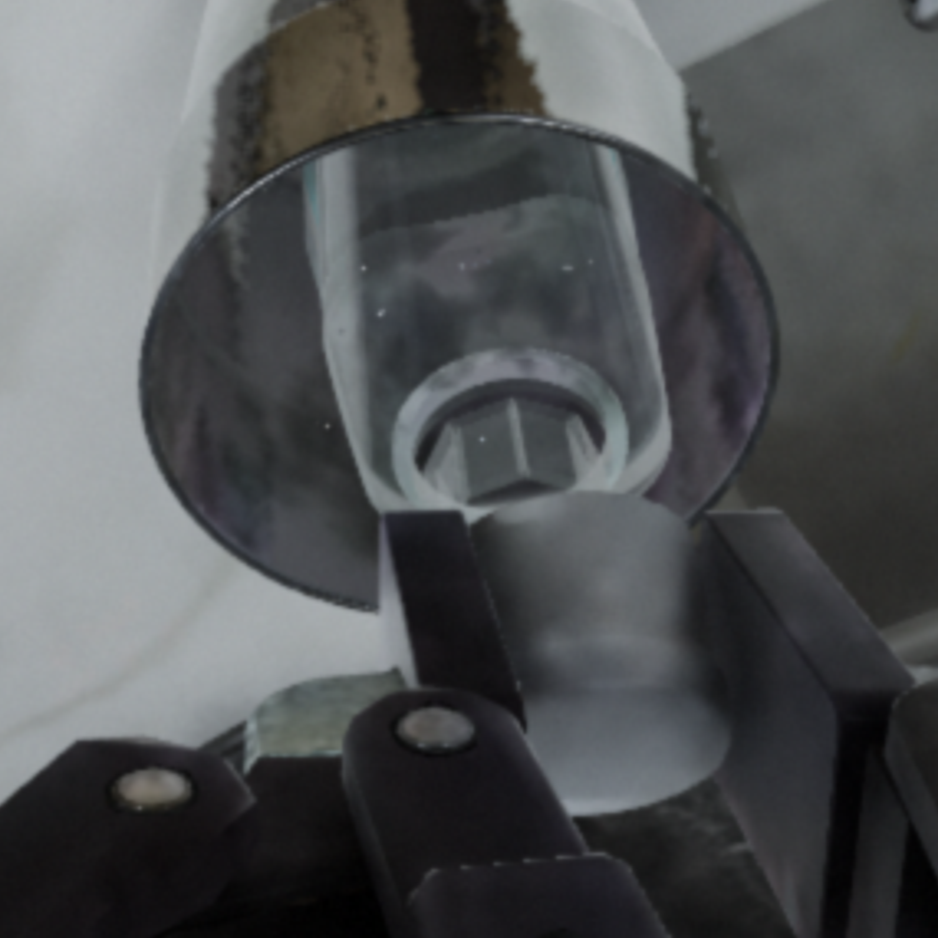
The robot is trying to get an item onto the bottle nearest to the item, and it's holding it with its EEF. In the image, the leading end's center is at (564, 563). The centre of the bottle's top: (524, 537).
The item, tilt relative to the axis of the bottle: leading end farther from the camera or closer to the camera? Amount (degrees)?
14 degrees closer

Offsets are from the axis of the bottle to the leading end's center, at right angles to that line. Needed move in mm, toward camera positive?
-10.1 mm

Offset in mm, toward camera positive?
10.1 mm

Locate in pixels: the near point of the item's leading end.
(552, 491)

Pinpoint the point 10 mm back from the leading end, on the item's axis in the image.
(580, 662)

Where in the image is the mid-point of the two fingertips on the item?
(568, 606)

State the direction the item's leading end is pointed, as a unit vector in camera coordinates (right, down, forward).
[-0.05, -0.78, 0.63]

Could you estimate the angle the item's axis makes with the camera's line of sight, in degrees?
58

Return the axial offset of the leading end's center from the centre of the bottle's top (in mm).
14.8

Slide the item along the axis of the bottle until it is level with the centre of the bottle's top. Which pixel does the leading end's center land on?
(544, 454)

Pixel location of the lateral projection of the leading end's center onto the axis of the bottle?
(541, 647)

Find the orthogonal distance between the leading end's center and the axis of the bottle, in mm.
10.6
